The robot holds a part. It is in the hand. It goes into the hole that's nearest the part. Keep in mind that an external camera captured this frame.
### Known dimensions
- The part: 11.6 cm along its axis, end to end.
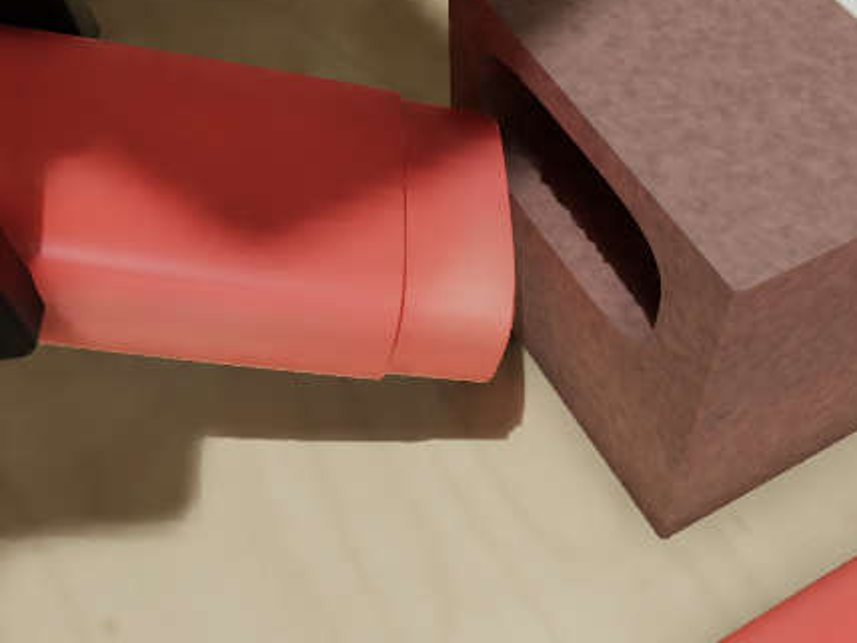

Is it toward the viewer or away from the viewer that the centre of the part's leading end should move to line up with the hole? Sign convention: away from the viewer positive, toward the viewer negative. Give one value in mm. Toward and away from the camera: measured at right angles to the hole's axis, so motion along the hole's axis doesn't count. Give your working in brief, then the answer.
Leading end at (491, 242), hole at (561, 196)
Gap along the axis ≈ 9.2 mm
Pushed straight in, it lands at (550, 219)
Its miss has a component of 18.2 px away from the viewer
Scale that way ≈ 2.88 px/mm
Offset = 18.2 / 2.88 = 6.3 mm
Answer: -6.3

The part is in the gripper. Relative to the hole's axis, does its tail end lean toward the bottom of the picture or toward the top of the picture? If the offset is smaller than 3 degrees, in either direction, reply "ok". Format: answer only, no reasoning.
Up

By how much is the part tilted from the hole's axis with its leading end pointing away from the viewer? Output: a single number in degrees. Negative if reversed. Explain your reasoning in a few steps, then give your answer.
If it were straight, the part would be seen about 71° from end-on
It's seen about 77° from end-on
Its tail end leans 77 - 71 = 6° away from the viewer, so its leading end points toward the viewer
Answer: -6
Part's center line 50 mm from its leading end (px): (80, 184)
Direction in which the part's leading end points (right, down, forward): [0.93, 0.11, 0.36]
